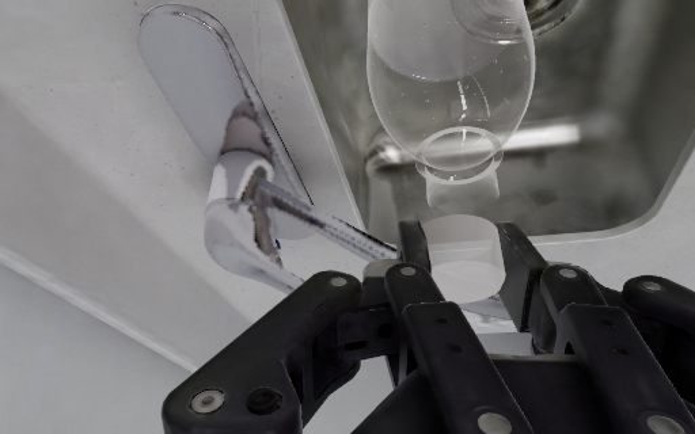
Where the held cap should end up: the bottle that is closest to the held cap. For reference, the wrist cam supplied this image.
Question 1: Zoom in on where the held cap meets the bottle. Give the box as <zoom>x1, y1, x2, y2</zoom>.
<zoom>320, 50, 610, 340</zoom>
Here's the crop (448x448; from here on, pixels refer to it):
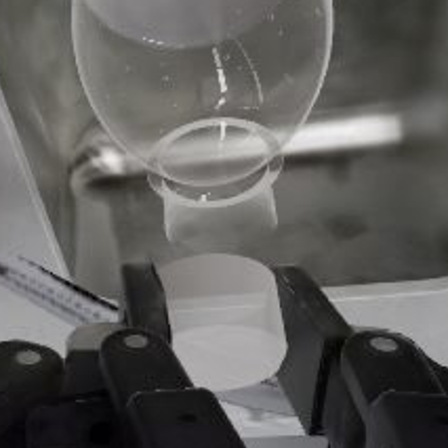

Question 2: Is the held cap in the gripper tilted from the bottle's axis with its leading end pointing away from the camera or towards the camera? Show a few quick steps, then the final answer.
If it were straight, the held cap would be seen about 60° from end-on
It's seen about 57° from end-on
Its tail end leans 60 - 57 = 3° towards the camera, so its leading end points away from the camera
So: away

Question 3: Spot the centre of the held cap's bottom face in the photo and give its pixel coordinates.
[208, 292]

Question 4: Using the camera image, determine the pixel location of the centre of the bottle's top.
[214, 170]

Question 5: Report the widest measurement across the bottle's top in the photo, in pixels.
138 px

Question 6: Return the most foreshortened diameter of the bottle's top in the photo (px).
84 px

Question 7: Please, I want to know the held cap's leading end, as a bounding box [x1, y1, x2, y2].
[142, 253, 276, 325]

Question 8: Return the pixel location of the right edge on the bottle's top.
[284, 161]

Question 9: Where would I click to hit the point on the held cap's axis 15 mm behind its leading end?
[215, 350]

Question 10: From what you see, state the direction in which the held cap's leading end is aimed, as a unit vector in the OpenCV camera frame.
[0.03, -0.81, 0.58]

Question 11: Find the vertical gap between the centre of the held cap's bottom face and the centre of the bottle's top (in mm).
34.5 mm

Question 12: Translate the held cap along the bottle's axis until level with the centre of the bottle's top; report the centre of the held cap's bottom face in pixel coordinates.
[196, 172]

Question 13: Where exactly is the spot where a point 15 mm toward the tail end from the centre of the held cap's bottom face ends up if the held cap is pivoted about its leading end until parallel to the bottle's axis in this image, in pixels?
[214, 352]
